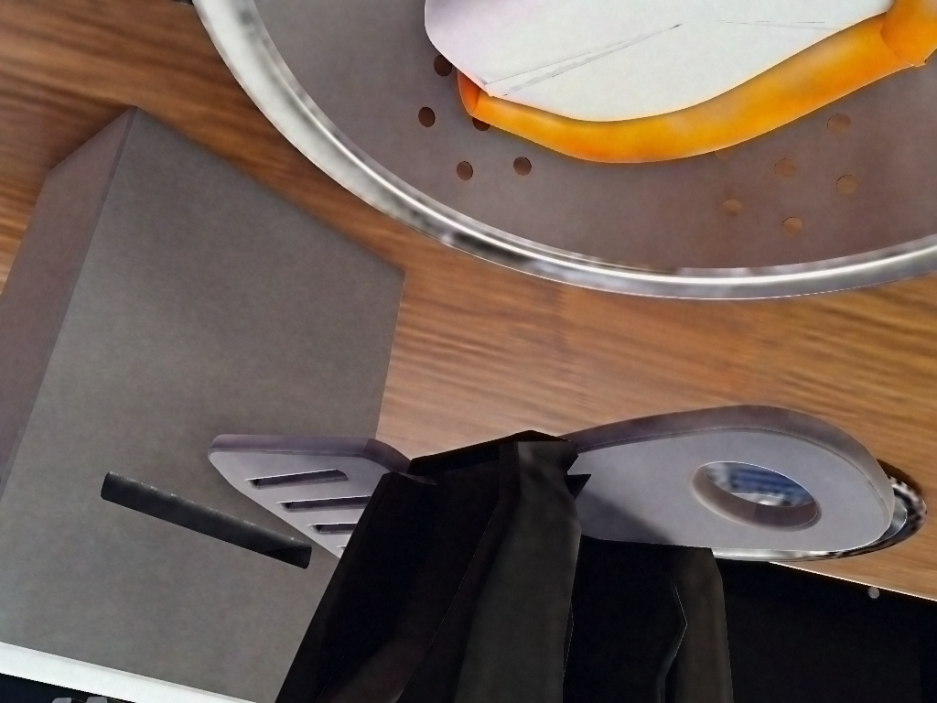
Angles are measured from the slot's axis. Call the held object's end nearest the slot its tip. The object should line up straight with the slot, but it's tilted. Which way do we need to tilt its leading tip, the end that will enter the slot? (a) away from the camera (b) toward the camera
b
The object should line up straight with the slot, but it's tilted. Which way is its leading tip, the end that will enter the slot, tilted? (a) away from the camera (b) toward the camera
a
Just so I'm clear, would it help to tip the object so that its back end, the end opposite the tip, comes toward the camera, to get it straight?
No
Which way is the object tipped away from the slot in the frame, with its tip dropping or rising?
rising
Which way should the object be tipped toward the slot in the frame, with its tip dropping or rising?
dropping
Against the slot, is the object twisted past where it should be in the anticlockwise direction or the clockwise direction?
clockwise
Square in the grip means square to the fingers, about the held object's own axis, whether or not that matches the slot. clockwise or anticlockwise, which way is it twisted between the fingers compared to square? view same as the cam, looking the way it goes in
clockwise
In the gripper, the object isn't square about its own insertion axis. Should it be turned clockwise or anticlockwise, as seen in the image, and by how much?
anticlockwise, 9°
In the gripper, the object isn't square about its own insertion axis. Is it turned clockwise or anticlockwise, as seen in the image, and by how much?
clockwise, 9°
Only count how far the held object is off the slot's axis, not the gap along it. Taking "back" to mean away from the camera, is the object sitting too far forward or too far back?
too far back
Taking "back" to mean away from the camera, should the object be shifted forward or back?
forward
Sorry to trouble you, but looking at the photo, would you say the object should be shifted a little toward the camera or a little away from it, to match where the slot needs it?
toward
